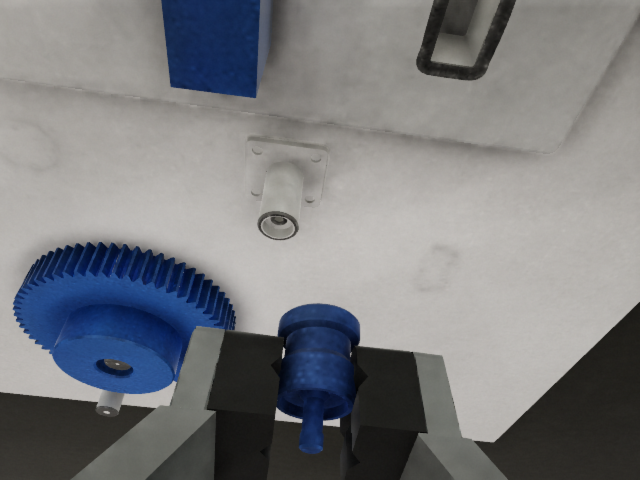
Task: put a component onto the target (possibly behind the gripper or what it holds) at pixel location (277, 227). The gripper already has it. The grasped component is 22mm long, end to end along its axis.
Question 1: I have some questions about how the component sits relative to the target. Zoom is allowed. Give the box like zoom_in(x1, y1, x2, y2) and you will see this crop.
zoom_in(140, 140, 480, 480)
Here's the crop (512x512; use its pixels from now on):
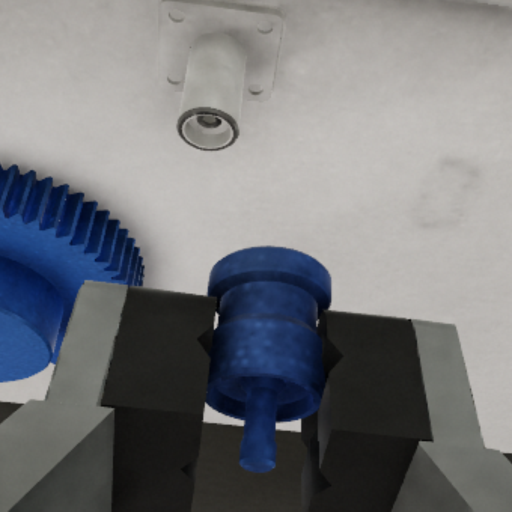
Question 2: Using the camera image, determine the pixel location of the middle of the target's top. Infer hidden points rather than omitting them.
[207, 132]
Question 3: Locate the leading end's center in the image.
[270, 277]
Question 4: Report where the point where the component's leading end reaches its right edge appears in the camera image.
[331, 283]
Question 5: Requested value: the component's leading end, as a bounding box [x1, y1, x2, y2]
[209, 243, 331, 308]
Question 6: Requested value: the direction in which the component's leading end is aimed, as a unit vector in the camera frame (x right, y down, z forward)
[0.05, -0.75, 0.66]
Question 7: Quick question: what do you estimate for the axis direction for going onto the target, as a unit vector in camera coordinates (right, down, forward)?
[0.05, -0.75, 0.66]
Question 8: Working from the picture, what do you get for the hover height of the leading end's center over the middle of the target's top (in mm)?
21 mm
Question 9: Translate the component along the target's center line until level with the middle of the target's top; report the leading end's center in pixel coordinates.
[278, 145]
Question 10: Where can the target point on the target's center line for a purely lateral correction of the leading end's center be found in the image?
[188, 263]
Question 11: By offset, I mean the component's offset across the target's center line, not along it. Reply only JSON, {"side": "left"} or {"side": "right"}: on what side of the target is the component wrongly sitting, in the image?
{"side": "right"}
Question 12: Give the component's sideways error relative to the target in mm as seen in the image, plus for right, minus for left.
+10 mm
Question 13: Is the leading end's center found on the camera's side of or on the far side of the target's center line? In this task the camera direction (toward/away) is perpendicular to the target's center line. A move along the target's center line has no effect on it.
Far side
